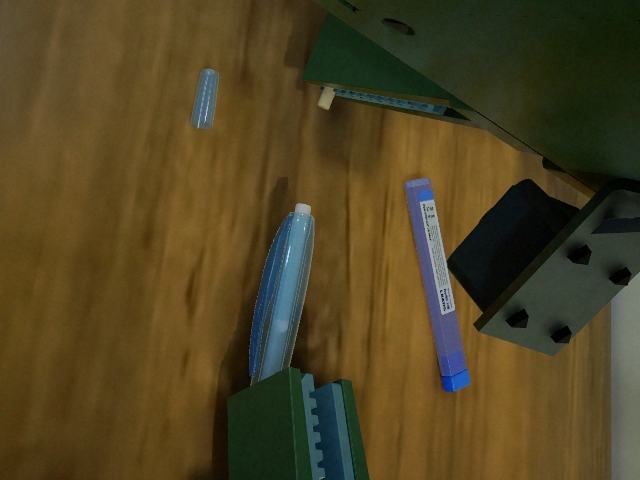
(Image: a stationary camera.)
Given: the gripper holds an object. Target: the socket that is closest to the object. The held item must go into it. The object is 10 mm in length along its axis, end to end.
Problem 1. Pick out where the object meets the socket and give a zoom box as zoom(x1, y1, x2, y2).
zoom(230, 80, 410, 260)
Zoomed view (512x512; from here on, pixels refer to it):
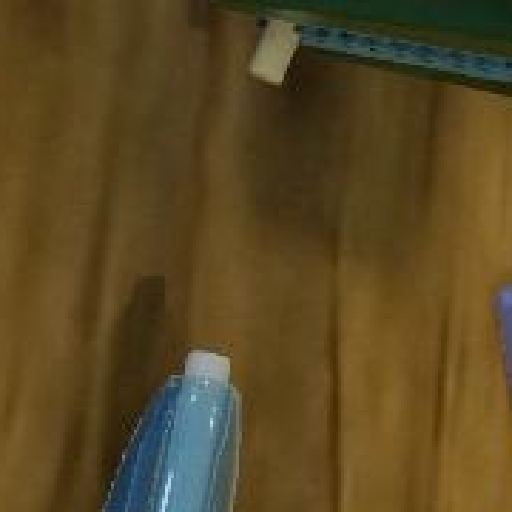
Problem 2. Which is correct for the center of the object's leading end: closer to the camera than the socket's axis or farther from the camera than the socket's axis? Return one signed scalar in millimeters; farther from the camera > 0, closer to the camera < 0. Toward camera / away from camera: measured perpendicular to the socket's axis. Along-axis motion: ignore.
1.2
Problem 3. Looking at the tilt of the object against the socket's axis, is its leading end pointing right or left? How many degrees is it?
left, 11°
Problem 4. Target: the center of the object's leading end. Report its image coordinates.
(264, 78)
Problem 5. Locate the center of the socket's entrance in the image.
(209, 358)
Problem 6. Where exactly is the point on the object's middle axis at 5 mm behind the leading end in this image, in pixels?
(282, 31)
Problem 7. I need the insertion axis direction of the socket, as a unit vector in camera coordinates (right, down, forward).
[-0.18, 0.96, -0.20]
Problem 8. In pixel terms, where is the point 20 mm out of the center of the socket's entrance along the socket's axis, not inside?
(246, 164)
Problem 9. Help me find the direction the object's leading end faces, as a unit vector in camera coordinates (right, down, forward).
[-0.38, 0.93, 0.03]
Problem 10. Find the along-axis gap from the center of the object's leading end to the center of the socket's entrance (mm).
29.7 mm
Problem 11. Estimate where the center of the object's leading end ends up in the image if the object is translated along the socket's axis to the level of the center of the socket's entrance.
(210, 361)
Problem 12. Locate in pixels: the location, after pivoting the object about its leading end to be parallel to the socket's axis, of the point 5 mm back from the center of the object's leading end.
(272, 32)
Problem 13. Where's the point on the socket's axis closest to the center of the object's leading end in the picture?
(263, 73)
